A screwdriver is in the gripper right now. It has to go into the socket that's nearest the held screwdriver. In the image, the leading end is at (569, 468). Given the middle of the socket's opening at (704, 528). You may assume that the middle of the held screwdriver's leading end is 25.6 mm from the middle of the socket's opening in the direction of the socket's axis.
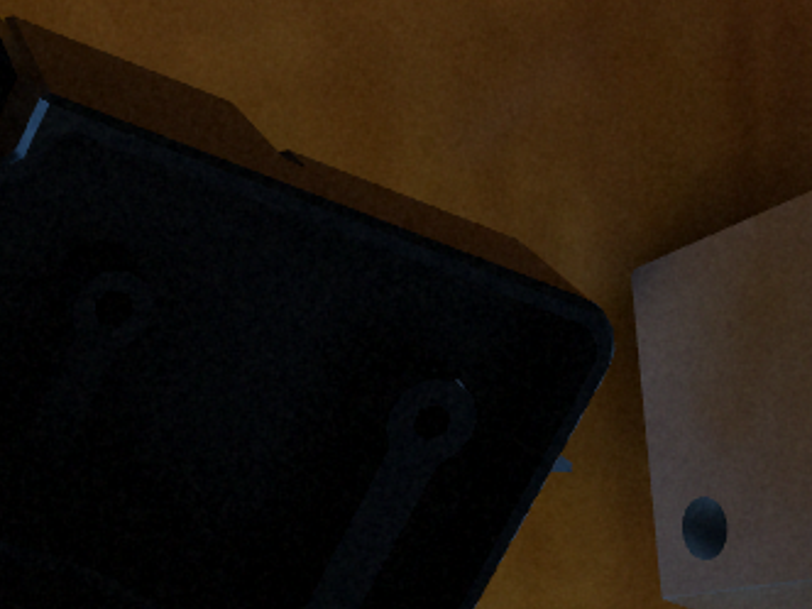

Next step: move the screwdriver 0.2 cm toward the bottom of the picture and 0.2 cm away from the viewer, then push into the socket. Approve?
No. Swing the screwdriver's rear end 6 degrees away from the viewer, pivoting on its leading end. Then make that move, and guide it straight in.
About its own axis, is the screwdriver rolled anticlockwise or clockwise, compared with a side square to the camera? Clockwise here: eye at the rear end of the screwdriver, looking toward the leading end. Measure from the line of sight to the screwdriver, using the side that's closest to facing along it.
anticlockwise
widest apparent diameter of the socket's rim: 64 px
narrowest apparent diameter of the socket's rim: 45 px
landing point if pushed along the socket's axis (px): (713, 519)
